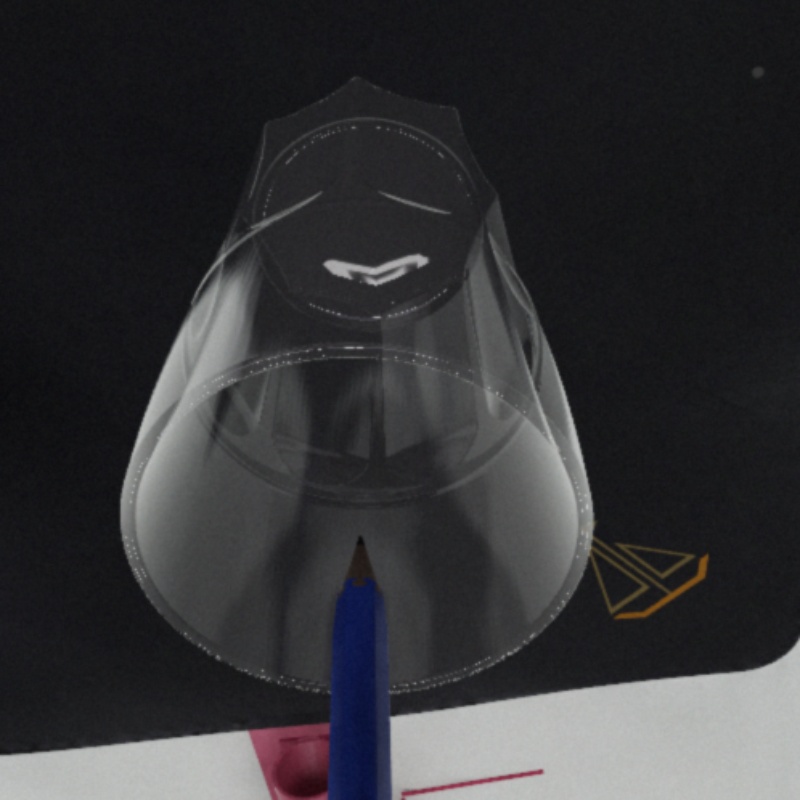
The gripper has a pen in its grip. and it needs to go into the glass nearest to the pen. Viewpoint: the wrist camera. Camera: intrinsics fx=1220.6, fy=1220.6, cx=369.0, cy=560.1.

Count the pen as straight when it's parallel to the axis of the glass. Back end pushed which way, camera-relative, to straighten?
Away from the camera.
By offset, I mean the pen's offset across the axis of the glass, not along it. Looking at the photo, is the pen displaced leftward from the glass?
No
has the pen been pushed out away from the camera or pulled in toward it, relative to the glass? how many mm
pulled in toward the camera, 5.7 mm
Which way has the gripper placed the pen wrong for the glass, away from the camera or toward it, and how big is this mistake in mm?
Toward the camera, 5.7 mm.
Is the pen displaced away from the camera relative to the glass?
No
